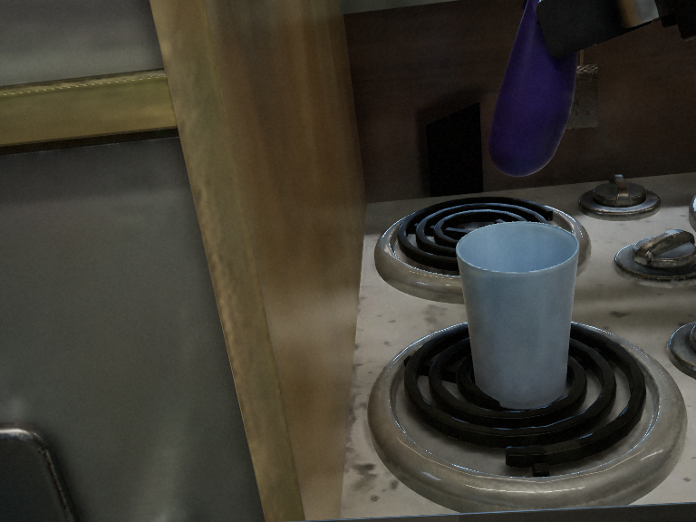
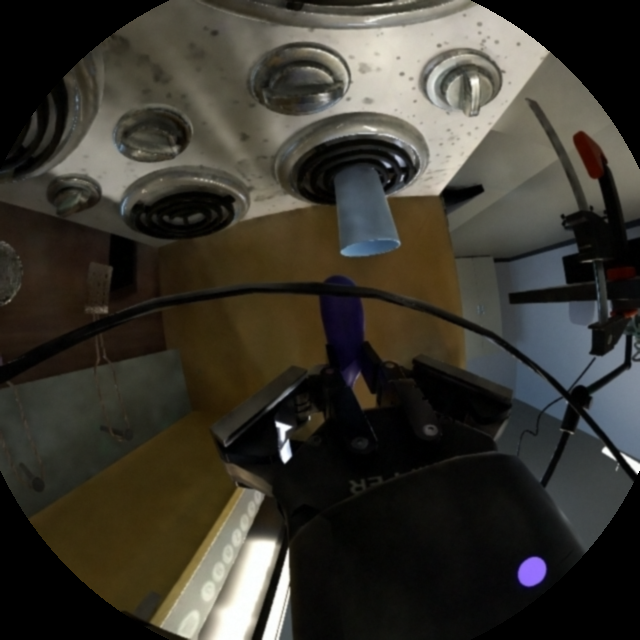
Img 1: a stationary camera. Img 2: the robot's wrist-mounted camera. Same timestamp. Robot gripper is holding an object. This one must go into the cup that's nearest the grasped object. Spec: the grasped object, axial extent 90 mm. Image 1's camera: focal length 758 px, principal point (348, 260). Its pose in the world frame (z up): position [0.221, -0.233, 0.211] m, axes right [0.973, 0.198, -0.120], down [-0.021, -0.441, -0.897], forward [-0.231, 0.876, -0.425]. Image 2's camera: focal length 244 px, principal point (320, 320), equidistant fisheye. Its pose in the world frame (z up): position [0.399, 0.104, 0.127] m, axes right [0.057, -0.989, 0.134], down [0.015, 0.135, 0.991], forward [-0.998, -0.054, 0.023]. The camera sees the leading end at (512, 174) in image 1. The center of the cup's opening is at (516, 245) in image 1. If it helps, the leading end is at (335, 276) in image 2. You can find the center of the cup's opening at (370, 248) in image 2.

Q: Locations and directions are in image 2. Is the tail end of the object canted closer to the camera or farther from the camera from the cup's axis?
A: Closer
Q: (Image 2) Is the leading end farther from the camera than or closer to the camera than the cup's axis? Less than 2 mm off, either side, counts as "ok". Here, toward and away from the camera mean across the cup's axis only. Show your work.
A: Image 2: leading end at (335, 276), cup at (370, 248)
Image 1: leading end at (512, 174), cup at (516, 245)
Let g be the gap along the axis, d the offset away from image 2's camera, and s the offset to the right in image 2
s ≈ -30.4 mm
In image 2 it looks 16.6 mm out along the axis: 0.97 g + 0.23 d + 0.02 s = 16.6
In image 1 it looks -1.0 mm across the axis (right is positive): -0.98 d + 0.21 s = -1.0
Solving: g = 19.0 mm, d = -5.5 mm
Answer: Closer
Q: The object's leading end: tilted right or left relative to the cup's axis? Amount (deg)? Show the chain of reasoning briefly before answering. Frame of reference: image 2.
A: Leading end at (335, 276)
50 mm back along its center line: (345, 340)
If it were straight, that would be at (344, 341)
The difference has a component of 2.8 px right
At about 1.35 px/mm, that's 2.8 / 1.35 = 2.1 mm
Its tail end leans asin(2.1 / 50) = 2° that way, so its leading end points left
Answer: 2° left
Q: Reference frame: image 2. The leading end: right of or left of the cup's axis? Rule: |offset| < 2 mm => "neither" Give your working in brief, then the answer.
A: Leading end at (335, 276), cup at (370, 248)
Gap along the axis ≈ 19.0 mm
Pushed straight in, it lands at (332, 252)
Its miss has a component of 38.8 px left
Scale that way ≈ 1.28 px/mm
Offset = 38.8 / 1.28 = 30.3 mm
Answer: Left
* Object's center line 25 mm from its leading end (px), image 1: (526, 117)
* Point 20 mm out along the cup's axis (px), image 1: (515, 198)
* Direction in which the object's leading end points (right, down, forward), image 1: [-0.13, 0.88, 0.46]
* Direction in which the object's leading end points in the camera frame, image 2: [-0.13, -0.97, 0.22]
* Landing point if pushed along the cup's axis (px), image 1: (513, 215)
